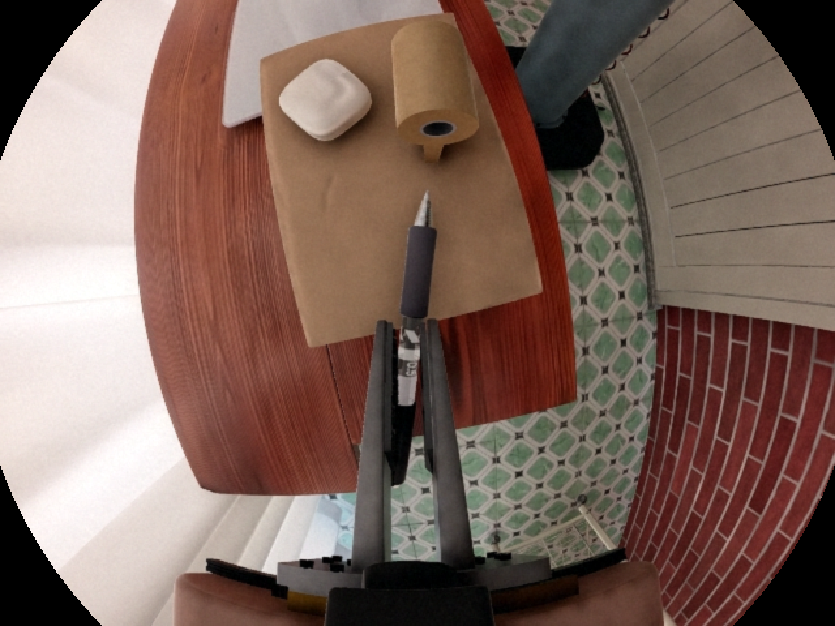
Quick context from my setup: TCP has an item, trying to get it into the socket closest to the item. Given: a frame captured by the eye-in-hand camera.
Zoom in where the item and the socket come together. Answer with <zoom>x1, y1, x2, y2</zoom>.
<zoom>300, 100, 540, 340</zoom>
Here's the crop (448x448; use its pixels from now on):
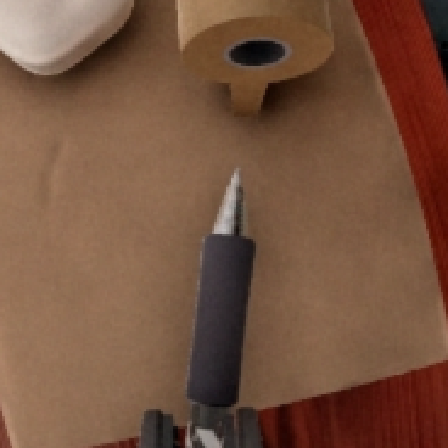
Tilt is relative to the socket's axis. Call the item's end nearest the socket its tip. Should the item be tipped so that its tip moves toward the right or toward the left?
Its tip should move toward the left.
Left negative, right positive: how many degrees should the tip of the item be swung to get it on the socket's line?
-10.8°
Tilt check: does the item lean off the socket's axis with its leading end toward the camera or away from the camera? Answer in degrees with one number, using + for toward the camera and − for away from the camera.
+3.5
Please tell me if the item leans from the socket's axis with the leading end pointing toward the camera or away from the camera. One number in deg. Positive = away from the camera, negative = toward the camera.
-3.5
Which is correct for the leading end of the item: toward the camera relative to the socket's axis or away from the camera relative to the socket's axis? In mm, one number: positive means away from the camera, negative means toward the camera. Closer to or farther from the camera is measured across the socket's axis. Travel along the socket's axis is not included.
-2
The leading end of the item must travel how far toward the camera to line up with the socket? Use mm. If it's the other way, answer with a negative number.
-2
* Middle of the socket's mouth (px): (257, 53)
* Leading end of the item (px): (238, 167)
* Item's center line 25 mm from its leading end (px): (225, 277)
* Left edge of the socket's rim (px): (229, 55)
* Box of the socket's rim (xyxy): [229, 40, 285, 65]
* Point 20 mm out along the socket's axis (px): (265, 128)
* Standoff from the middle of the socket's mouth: 29 mm
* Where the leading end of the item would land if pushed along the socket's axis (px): (228, 53)
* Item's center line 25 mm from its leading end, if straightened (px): (246, 277)
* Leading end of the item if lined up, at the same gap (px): (268, 166)
